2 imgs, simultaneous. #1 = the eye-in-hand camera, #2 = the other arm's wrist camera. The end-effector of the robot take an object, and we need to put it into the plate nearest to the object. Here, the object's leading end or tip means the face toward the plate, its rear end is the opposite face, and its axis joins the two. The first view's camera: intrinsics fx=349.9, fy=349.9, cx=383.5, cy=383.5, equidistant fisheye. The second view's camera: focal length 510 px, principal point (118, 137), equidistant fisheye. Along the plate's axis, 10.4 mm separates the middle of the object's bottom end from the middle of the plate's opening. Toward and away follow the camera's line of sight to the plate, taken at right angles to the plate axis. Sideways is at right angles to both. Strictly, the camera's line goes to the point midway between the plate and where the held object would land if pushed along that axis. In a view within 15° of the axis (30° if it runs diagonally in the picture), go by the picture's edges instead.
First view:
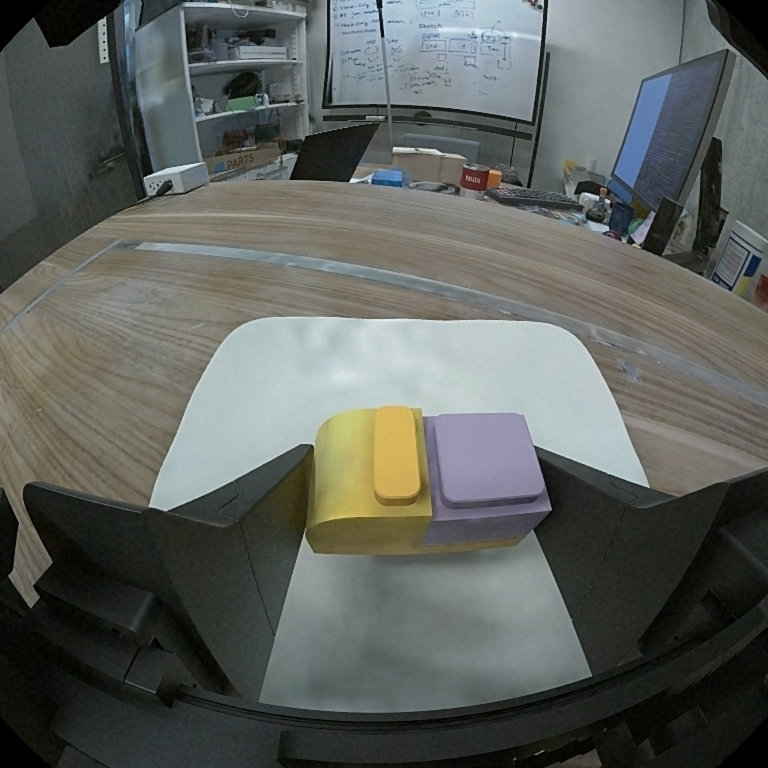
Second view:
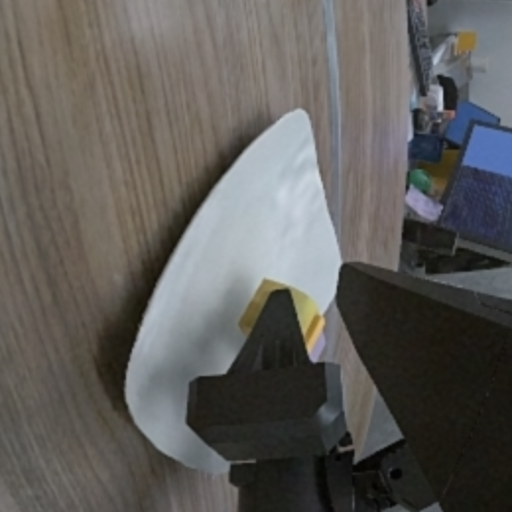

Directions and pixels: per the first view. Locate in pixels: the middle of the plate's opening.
(414, 498)
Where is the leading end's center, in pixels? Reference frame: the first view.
(415, 508)
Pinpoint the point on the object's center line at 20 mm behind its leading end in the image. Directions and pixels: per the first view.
(421, 479)
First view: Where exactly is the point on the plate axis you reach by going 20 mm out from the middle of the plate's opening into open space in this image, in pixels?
(419, 472)
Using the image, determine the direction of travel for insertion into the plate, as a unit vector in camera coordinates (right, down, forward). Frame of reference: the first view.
[-0.01, 0.68, 0.73]
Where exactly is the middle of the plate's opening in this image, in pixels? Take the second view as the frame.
(255, 309)
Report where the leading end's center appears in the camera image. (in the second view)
(263, 325)
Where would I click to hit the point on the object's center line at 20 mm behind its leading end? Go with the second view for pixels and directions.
(291, 334)
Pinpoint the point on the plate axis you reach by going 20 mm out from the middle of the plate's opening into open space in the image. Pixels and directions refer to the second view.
(283, 319)
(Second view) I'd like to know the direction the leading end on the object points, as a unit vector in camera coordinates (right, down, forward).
[-0.71, -0.12, 0.70]
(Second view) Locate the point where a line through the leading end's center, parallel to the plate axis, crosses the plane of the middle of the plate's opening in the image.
(249, 319)
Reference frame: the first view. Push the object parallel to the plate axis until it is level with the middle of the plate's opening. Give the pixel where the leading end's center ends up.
(412, 519)
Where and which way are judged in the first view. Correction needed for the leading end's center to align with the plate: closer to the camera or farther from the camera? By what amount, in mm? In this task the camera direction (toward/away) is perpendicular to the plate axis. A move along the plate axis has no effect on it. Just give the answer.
8.4 mm farther
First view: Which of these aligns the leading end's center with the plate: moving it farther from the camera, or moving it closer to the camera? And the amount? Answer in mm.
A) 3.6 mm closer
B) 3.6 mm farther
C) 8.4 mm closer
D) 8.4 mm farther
D
